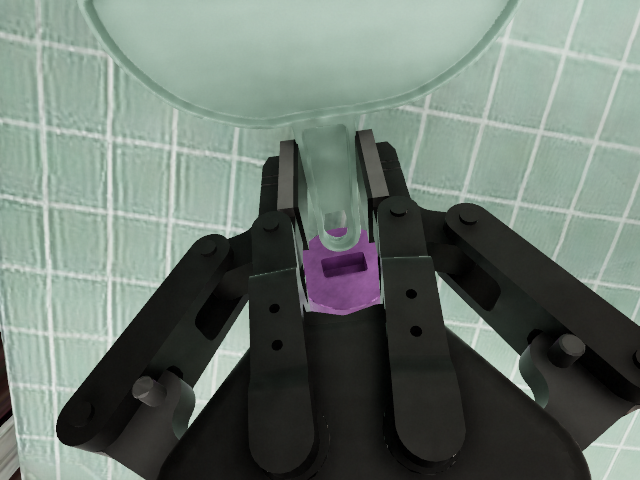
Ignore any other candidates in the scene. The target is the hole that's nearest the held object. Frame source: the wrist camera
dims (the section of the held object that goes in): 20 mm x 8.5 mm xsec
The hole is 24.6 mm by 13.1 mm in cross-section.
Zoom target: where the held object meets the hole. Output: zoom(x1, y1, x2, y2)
zoom(270, 120, 480, 330)
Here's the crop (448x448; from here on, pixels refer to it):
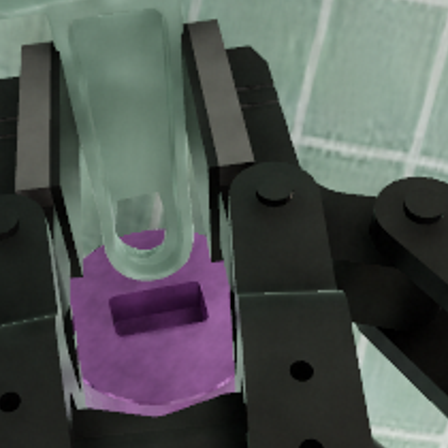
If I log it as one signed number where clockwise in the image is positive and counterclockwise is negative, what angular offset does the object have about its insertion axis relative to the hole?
5°
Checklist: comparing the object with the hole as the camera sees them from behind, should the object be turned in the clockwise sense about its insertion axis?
No
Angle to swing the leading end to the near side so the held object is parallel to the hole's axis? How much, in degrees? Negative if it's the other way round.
+3
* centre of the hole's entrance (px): [157, 308]
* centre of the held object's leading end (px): [151, 268]
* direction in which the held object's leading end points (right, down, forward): [0.13, 0.59, 0.80]
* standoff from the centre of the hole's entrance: 17 mm
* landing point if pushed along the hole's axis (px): [156, 308]
